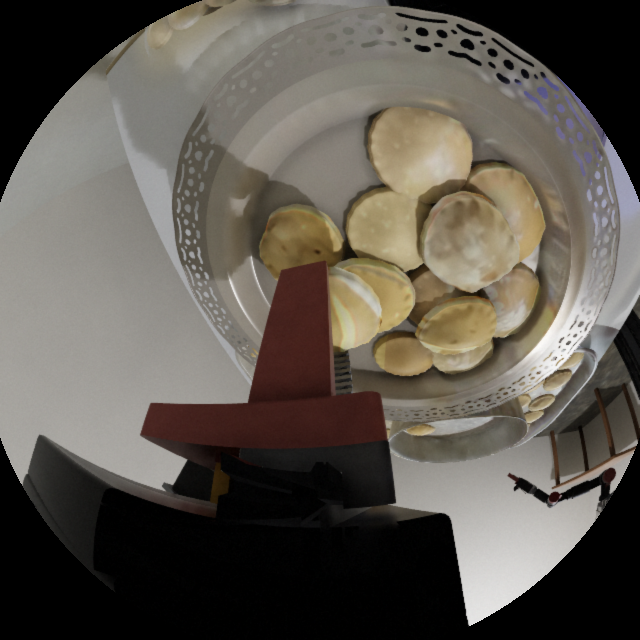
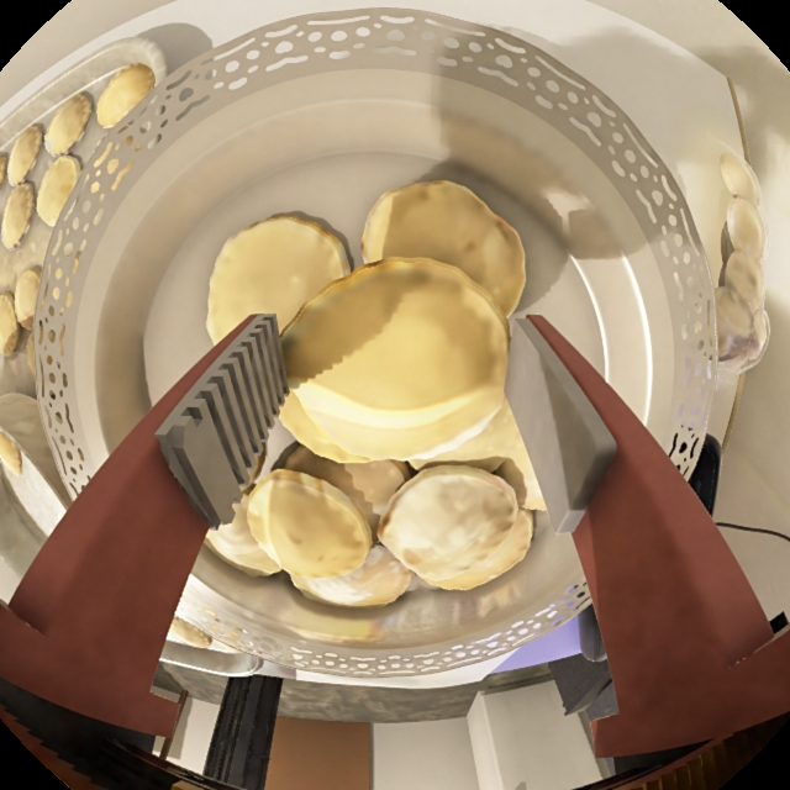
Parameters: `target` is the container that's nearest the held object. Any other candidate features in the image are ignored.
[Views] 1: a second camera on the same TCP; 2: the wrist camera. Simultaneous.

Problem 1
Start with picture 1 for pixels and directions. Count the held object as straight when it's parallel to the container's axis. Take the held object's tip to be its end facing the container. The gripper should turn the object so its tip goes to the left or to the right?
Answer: So the tip goes to the right.

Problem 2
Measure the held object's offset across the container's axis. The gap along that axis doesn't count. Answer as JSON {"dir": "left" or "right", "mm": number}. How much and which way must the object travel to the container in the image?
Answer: {"dir": "right", "mm": 23.0}

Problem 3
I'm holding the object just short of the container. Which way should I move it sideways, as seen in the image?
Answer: Right.

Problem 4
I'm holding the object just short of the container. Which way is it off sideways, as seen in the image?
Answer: Left.

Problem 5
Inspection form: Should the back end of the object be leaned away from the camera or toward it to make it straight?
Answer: The back end should be leaned 2° toward the camera.

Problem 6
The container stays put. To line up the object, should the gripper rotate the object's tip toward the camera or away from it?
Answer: Rotate the tip 2° away from the camera.

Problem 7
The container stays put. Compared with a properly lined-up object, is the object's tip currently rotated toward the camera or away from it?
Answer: The tip is rotated 2° toward the camera.
